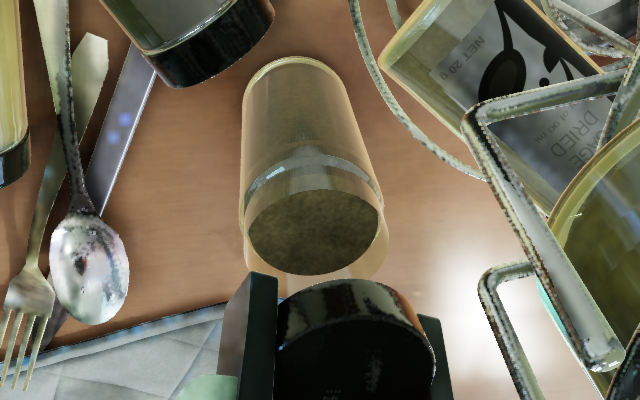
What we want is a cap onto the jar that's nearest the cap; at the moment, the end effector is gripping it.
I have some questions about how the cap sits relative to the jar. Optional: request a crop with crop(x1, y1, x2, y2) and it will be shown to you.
crop(110, 30, 480, 400)
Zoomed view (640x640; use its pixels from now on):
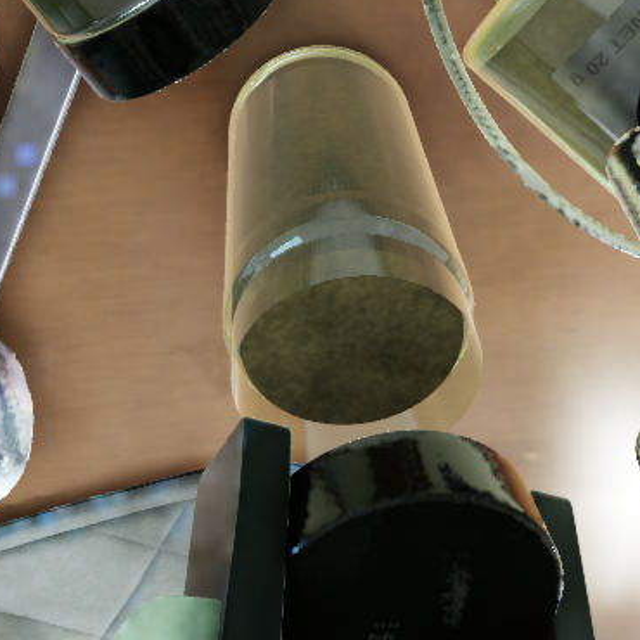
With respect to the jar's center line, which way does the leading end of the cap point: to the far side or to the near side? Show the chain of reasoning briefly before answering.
Leading end at (392, 545)
10 mm back along its center line: (407, 596)
If it were straight, that would be at (402, 602)
The difference has a component of 4.2 px to the near side
At about 4.26 px/mm, that's 4.2 / 4.26 = 1.0 mm
Its rear end leans asin(1.0 / 10) = 6° that way, so its leading end points to the far side
So: far side
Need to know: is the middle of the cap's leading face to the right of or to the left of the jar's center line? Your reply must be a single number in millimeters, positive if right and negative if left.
+1.3
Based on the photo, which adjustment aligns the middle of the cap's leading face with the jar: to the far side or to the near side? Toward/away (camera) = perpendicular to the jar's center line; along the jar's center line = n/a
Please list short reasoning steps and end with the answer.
Leading end at (392, 545), jar at (353, 343)
Gap along the axis ≈ 28.9 mm
Pushed straight on, it lands at (371, 412)
Its miss has a component of 71.3 px to the far side
Scale that way ≈ 4.38 px/mm
Offset = 71.3 / 4.38 = 16.3 mm
So: near side
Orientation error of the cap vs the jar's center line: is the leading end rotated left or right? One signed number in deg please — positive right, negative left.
-5
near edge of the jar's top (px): (338, 249)
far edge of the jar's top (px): (365, 424)
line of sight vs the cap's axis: 47 deg
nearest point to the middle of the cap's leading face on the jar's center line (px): (372, 473)
